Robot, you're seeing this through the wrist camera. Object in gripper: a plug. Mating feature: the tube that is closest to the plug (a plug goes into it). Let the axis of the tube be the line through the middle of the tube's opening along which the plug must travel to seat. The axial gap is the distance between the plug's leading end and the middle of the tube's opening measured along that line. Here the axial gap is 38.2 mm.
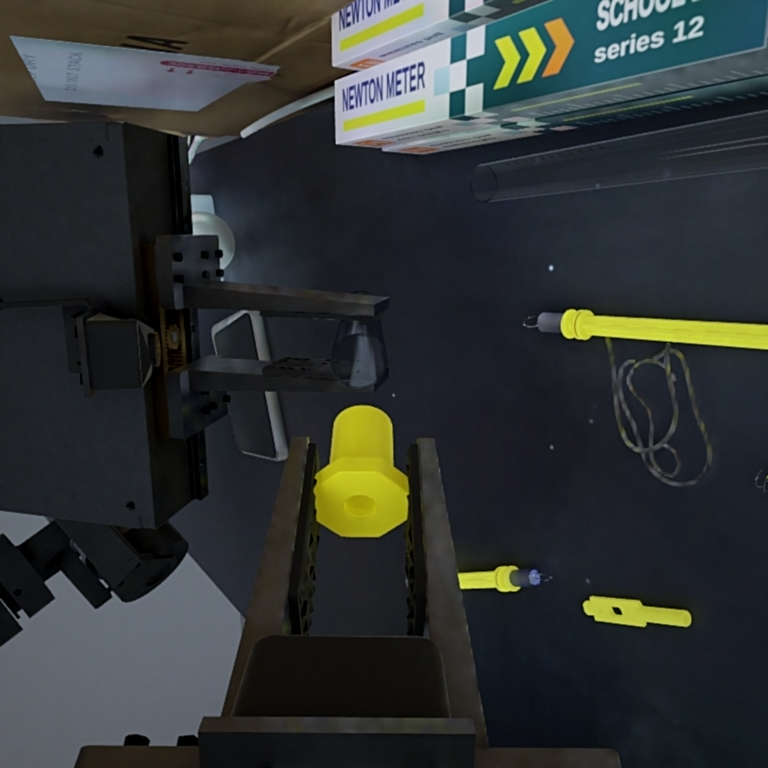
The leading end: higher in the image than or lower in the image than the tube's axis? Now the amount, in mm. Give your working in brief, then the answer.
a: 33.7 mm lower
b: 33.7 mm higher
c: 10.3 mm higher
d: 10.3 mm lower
Leading end at [363, 427], tube at [359, 361]
Gap along the axis ≈ 38.2 mm
Pushed straight in, it lands at [363, 392]
Its miss has a component of 30.3 px down in the image
Scale that way ≈ 2.95 px/mm
Offset = 30.3 / 2.95 = 10.3 mm
Answer: d
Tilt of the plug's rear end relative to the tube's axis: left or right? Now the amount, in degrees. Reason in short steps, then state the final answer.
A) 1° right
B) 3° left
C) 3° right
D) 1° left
Leading end at [363, 427]
20 mm back along its center line: [361, 480]
If it were straight, that would be at [362, 451]
The difference has a component of 2.2 px left
At about 4.05 px/mm, that's 2.2 / 4.05 = 0.5 mm
Its rear end leans asin(0.5 / 20) = 1° that way, so its leading end points right
Answer: D
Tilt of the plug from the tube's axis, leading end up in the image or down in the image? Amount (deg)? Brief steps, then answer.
Leading end at [363, 427]
20 mm back along its center line: [361, 480]
If it were straight, that would be at [362, 451]
The difference has a component of 31.3 px down in the image
At about 3.81 px/mm, that's 31.3 / 3.81 = 8.2 mm
Its rear end leans asin(8.2 / 20) = 24° that way, so its leading end points up in the image
Answer: Up, 24°
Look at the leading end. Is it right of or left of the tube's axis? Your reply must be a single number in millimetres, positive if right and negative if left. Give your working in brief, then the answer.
Leading end at [363, 427], tube at [359, 361]
Gap along the axis ≈ 38.2 mm
Pushed straight in, it lands at [363, 392]
Its miss has a component of 3.8 px right
Scale that way ≈ 3.03 px/mm
Offset = 3.8 / 3.03 = 1.3 mm
Answer: 1.3
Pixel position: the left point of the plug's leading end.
[333, 426]
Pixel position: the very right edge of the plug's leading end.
[392, 427]
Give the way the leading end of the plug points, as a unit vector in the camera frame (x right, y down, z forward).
[0.00, -0.62, 0.79]
